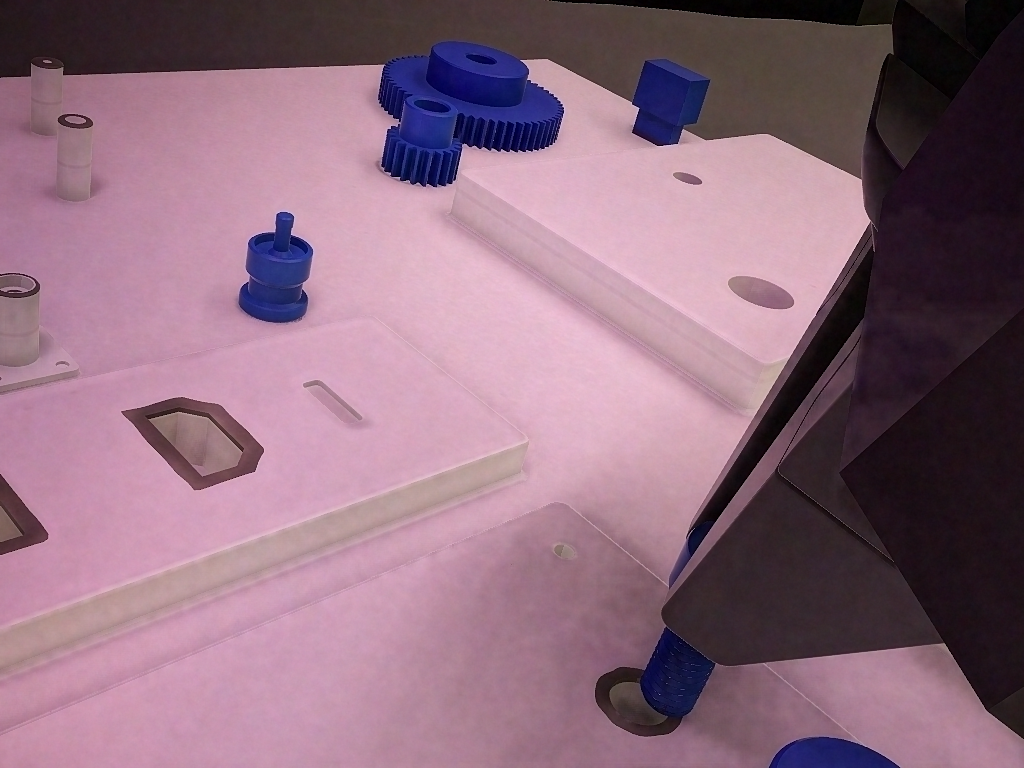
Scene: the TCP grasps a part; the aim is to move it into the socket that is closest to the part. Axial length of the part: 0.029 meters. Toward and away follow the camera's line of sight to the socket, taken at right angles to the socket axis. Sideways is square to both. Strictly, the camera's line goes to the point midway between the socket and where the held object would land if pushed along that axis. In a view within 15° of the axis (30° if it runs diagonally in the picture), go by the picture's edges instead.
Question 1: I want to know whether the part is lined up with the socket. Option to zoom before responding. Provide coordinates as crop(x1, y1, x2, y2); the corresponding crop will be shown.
crop(600, 588, 780, 768)
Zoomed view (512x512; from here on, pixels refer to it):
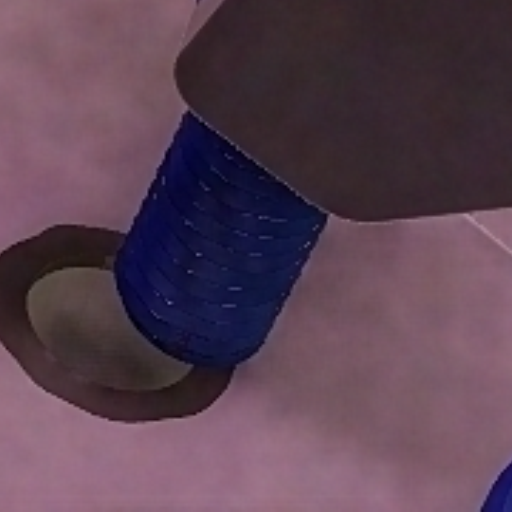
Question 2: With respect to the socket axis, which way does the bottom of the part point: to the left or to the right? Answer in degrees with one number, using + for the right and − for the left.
-3
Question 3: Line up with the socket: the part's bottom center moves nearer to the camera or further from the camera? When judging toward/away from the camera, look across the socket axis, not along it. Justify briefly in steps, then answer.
Bottom at (189, 300), socket at (112, 321)
Gap along the axis ≈ 0.8 mm
Pushed straight in, it lands at (184, 311)
Its miss has a component of 39.4 px further from the camera
Scale that way ≈ 13.84 px/mm
Offset = 39.4 / 13.84 = 2.8 mm
Final answer: Nearer
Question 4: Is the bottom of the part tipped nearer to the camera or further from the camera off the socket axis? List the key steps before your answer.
If it were straight, the part would be seen about 48° from end-on
It's seen about 42° from end-on
Its rear end leans 48 - 42 = 6° nearer to the camera, so its bottom points further from the camera
Final answer: Further
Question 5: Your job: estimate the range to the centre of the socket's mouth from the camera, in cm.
16.8 cm
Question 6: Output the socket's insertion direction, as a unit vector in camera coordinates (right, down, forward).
[-0.22, 0.83, 0.50]
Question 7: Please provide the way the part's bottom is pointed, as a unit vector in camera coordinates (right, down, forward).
[-0.23, 0.77, 0.60]
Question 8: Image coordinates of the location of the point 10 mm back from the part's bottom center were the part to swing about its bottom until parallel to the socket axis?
(249, 156)
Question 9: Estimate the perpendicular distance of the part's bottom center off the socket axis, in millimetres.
4.2 mm
